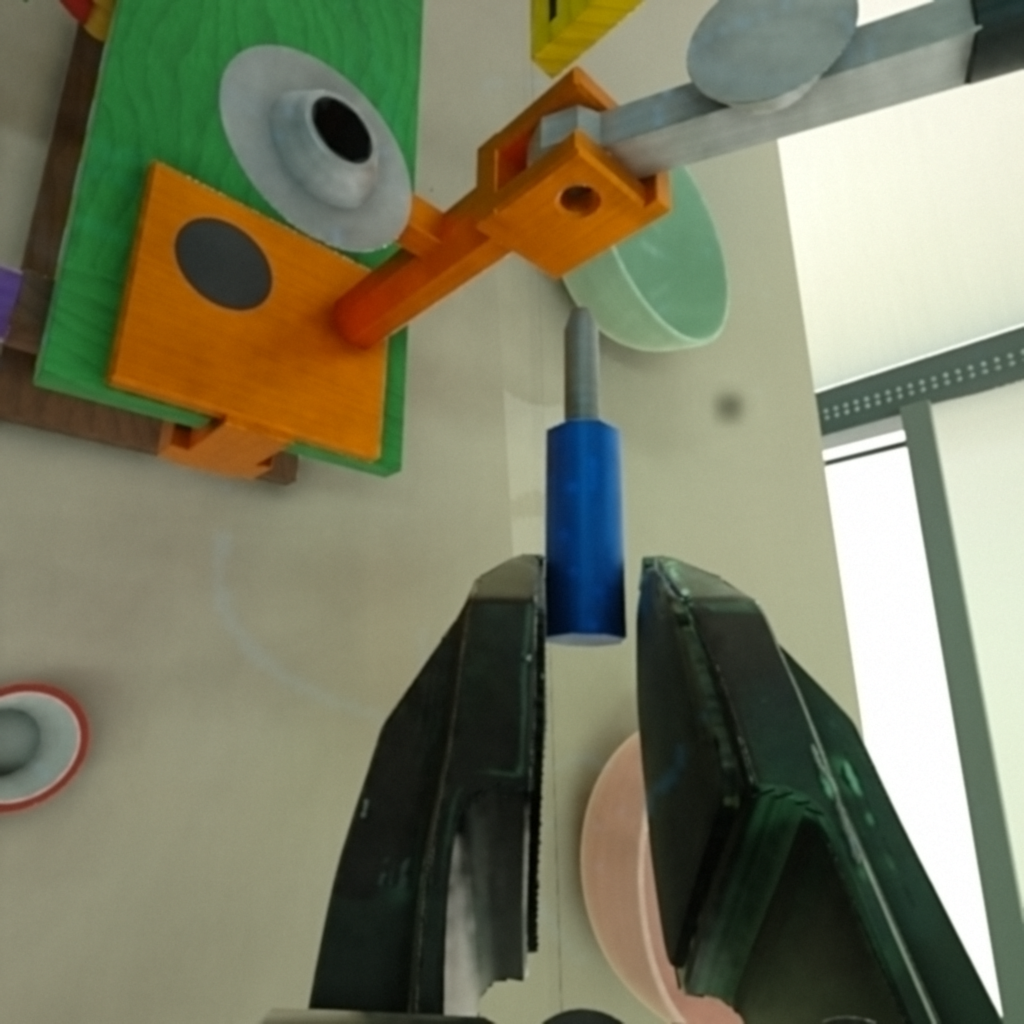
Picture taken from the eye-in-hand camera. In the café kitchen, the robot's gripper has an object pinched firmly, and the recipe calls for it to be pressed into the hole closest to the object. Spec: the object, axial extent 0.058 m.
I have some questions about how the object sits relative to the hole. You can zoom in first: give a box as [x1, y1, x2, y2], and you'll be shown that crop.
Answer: [370, 140, 740, 510]
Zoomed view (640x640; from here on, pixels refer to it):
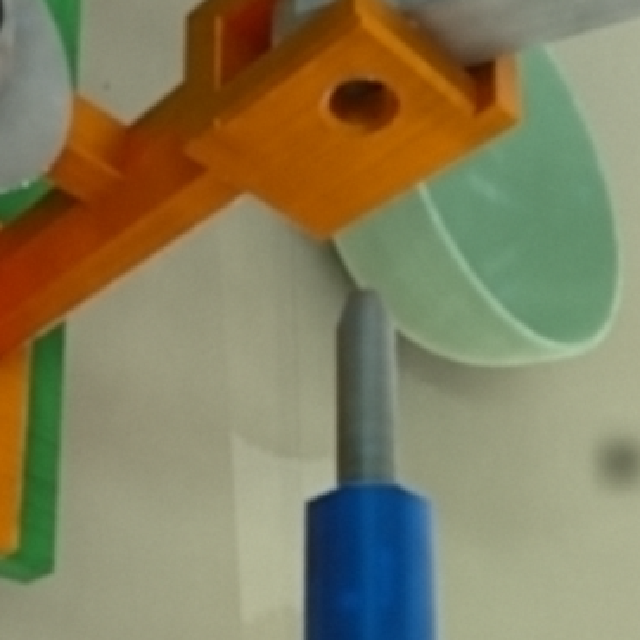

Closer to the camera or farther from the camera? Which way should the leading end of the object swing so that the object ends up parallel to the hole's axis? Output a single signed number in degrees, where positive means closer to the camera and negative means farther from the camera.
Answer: 4

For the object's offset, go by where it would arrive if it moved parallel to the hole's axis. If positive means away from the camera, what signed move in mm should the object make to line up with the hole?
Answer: -5.3 mm

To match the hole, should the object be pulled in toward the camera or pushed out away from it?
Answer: Pulled in

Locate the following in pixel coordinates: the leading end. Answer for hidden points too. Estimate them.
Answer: (364, 297)

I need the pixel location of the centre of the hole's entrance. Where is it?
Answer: (359, 106)

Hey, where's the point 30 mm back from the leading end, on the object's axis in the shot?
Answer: (367, 564)

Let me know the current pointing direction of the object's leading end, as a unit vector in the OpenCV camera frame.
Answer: [0.02, -0.94, 0.33]

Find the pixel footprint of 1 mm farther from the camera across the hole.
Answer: 6.9

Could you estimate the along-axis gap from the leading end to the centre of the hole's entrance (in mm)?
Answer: 18.8 mm

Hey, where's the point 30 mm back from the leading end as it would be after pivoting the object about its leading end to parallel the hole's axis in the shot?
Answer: (368, 572)

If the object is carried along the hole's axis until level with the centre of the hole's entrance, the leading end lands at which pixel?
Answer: (361, 142)
